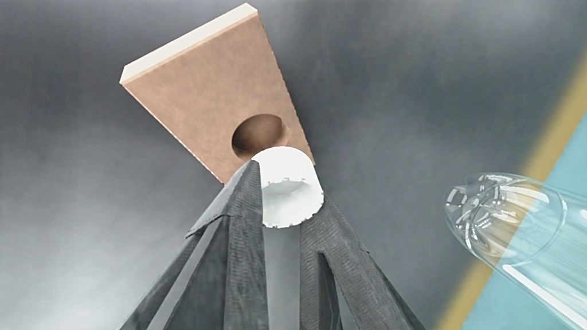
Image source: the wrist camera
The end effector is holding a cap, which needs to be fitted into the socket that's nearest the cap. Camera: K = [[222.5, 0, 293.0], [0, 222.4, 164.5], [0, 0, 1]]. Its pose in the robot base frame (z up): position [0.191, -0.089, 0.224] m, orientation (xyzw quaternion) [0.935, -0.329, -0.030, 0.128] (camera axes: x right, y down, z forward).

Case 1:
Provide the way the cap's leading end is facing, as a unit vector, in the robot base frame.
[0.17, 0.46, -0.87]

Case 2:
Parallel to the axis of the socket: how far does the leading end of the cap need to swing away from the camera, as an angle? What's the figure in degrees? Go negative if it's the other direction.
-4

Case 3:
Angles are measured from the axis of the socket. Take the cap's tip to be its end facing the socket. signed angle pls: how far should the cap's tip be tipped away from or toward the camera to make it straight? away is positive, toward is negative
-4°

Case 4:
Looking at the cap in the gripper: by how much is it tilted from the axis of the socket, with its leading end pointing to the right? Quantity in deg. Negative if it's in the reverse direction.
12

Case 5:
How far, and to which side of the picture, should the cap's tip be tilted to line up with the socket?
12° to the left

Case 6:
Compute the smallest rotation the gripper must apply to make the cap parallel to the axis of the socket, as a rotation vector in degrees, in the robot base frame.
[7, 8, 6]

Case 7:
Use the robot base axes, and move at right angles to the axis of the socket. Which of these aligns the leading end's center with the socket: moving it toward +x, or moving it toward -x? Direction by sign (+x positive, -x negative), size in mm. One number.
-1.0

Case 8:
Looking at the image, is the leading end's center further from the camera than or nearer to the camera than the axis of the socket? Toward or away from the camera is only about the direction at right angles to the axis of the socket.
Nearer

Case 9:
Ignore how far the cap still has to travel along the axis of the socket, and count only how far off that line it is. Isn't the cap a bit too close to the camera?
Yes

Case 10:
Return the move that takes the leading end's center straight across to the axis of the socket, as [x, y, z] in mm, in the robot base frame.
[-1.0, -1.4, -1.0]
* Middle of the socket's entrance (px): x=261, y=140
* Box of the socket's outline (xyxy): [231, 113, 288, 162]
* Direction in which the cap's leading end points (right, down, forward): [-0.17, -0.68, 0.71]
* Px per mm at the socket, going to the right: 1.9
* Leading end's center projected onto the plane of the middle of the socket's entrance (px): x=261, y=137
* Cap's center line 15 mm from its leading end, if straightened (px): x=291, y=197
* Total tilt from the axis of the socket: 13°
